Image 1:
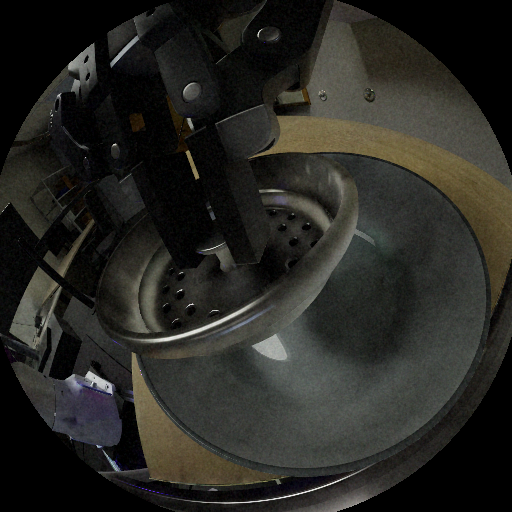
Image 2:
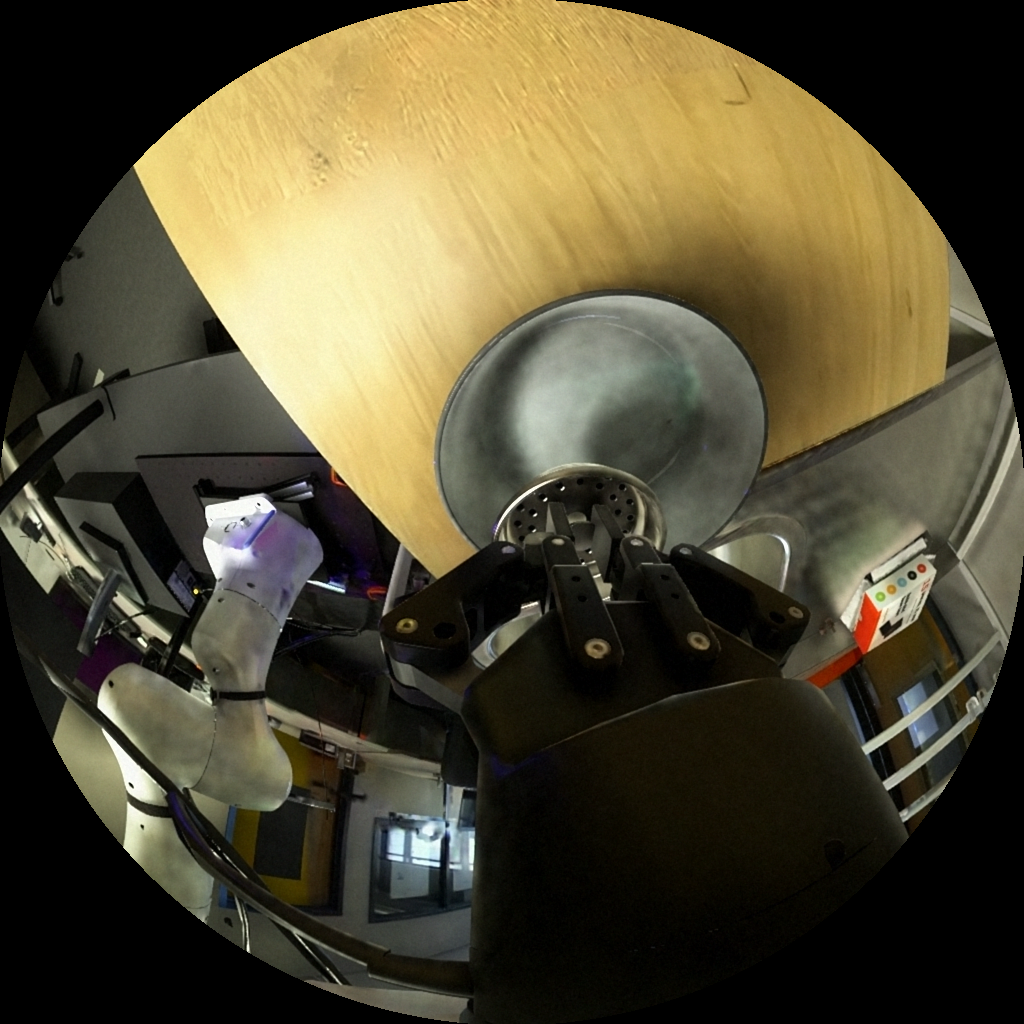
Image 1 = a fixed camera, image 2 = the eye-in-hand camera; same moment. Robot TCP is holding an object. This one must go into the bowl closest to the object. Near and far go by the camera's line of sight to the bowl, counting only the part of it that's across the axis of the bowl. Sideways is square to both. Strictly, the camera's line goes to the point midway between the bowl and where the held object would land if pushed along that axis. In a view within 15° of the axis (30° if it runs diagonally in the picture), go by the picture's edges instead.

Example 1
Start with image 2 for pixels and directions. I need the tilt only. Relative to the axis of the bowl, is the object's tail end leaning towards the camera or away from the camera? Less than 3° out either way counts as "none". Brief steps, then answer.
If it were straight, the object would be seen about 43° from end-on
It's seen about 37° from end-on
Its tail end leans 43 - 37 = 6° towards the camera, so its leading end points away from the camera
Final answer: Towards
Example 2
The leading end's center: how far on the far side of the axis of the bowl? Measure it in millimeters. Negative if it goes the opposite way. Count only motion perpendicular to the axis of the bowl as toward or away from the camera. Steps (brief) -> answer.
Image 2: leading end at (574, 519), bowl at (618, 476)
Image 1: leading end at (232, 262), bowl at (292, 224)
Let g be the gap along the axis, d the offset away from image 2's camera, and s the offset to the right in image 2
s ≈ -27.7 mm
In image 2 it looks 10.7 mm out along the axis: 0.62 g + 0.78 d + 0.1 s = 10.7
In image 1 it looks -7.3 mm out along the axis: 0.77 g - 0.62 d + 0.18 s = -7.3
Solving: g = 6.6 mm, d = 12.0 mm
Final answer: 12.0
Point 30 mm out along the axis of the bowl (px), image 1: (274, 159)
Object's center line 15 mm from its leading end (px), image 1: (212, 228)
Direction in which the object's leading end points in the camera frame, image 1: [0.33, 0.70, 0.64]
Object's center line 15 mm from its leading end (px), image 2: (579, 538)
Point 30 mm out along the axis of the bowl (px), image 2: (636, 516)
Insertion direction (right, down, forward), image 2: [-0.02, -0.64, 0.76]
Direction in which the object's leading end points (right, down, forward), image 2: [0.00, -0.57, 0.82]
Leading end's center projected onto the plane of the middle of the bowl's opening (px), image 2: (572, 511)
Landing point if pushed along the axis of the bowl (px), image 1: (239, 272)
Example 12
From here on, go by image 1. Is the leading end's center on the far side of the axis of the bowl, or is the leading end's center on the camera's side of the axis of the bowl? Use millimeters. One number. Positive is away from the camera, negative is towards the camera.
-13.6
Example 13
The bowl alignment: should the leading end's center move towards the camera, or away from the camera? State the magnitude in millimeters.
13.6 mm away
